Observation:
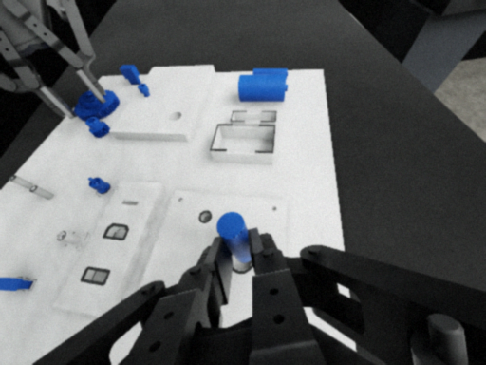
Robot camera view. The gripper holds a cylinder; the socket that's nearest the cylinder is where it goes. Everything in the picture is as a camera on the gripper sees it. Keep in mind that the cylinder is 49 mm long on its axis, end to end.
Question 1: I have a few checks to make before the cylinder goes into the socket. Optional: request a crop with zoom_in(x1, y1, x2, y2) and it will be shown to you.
zoom_in(190, 190, 290, 290)
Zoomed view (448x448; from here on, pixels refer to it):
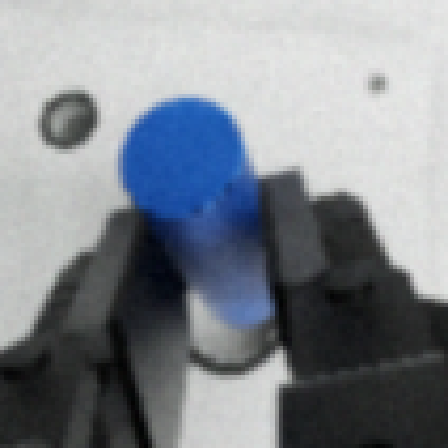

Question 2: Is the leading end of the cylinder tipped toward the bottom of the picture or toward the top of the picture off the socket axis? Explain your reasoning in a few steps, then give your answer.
Leading end at (243, 279)
30 mm back along its center line: (209, 211)
If it were straight, that would be at (221, 234)
The difference has a component of 23.8 px toward the top of the picture
At about 7.23 px/mm, that's 23.8 / 7.23 = 3.3 mm
Its back end leans asin(3.3 / 30) = 6° that way, so its leading end points toward the bottom of the picture
So: down

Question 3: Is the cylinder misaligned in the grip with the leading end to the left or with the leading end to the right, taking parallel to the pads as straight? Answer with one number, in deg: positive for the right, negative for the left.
0

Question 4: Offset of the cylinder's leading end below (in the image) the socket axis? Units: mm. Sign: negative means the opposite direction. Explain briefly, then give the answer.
Leading end at (243, 279), socket at (230, 308)
Gap along the axis ≈ 9.3 mm
Pushed straight in, it lands at (248, 289)
Its miss has a component of 18.8 px toward the top of the picture
Scale that way ≈ 5.97 px/mm
Offset = 18.8 / 5.97 = 3.1 mm
So: -3.1

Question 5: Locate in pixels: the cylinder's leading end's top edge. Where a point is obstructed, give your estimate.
(244, 232)

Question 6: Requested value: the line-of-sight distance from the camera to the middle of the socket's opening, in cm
16.2 cm

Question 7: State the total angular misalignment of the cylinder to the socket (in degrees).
7°
